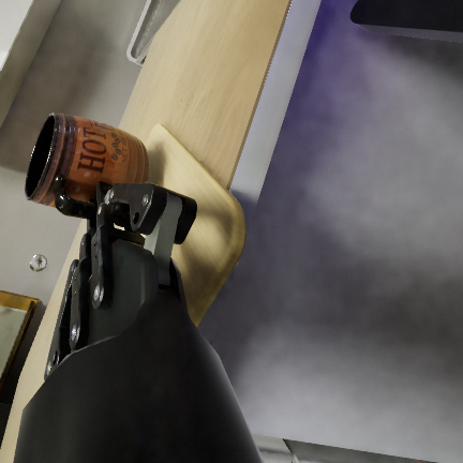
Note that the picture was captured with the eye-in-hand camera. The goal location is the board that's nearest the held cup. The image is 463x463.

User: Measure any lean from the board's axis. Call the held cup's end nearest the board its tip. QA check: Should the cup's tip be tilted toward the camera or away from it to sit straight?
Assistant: The tip should be tilted 20° toward the camera.

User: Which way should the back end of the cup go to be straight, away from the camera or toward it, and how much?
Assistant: Away from the camera, 20 degrees.

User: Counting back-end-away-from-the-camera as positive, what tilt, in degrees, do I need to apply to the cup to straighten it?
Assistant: 20 degrees

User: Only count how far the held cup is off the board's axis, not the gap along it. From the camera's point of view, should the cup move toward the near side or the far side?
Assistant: Toward the near side.

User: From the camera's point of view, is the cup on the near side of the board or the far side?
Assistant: The far side.

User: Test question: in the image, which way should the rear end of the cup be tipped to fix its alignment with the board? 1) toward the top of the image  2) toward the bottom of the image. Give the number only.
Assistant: 1

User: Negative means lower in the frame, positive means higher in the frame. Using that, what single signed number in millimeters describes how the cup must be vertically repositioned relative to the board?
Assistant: -24.7 mm
